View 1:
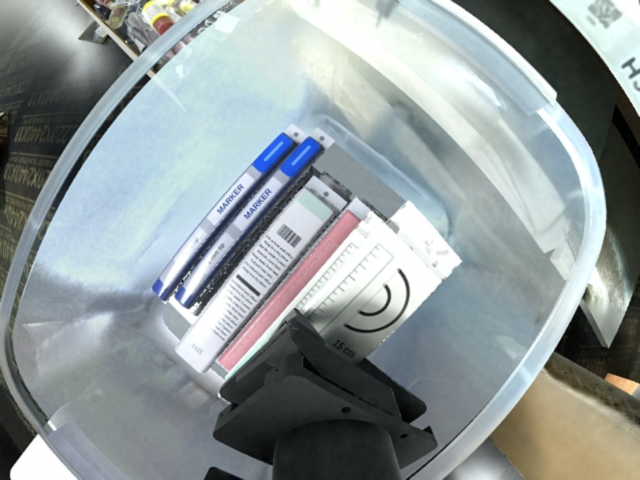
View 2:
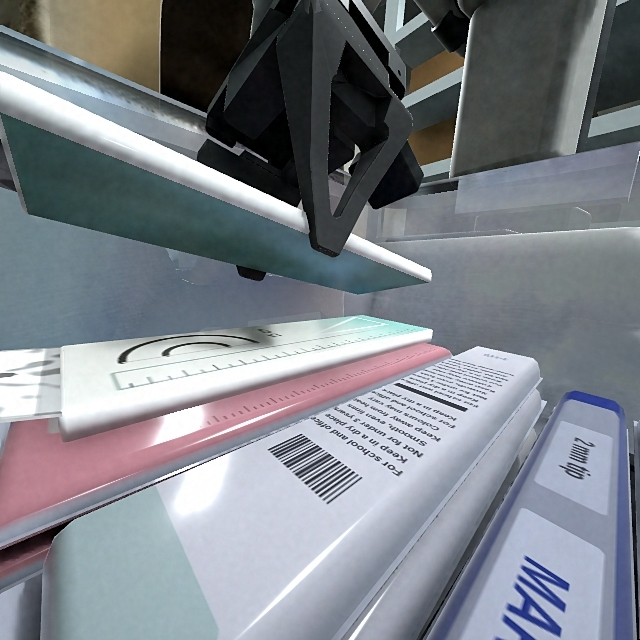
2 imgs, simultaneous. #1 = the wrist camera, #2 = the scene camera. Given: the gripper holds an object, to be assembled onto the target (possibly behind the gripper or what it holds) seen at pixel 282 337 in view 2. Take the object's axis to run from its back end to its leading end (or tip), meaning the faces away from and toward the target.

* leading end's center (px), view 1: (321, 343)
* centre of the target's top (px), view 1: (319, 324)
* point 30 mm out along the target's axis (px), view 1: (320, 333)
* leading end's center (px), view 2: (286, 258)
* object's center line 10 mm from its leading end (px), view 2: (287, 239)
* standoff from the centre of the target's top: 4.08 cm
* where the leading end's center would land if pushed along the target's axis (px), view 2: (283, 335)
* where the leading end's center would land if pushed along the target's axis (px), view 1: (320, 329)
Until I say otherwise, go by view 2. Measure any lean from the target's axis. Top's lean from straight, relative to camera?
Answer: 17° away from the camera.
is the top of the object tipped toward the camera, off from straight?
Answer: no
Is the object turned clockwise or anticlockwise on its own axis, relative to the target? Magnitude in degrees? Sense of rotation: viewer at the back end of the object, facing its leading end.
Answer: 1° clockwise
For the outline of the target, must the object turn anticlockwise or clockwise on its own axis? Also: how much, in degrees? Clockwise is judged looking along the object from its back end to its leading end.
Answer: 1° anticlockwise
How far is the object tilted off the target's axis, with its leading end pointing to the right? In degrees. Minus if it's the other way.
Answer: 0
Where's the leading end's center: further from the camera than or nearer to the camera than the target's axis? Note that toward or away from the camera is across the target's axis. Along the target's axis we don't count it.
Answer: further
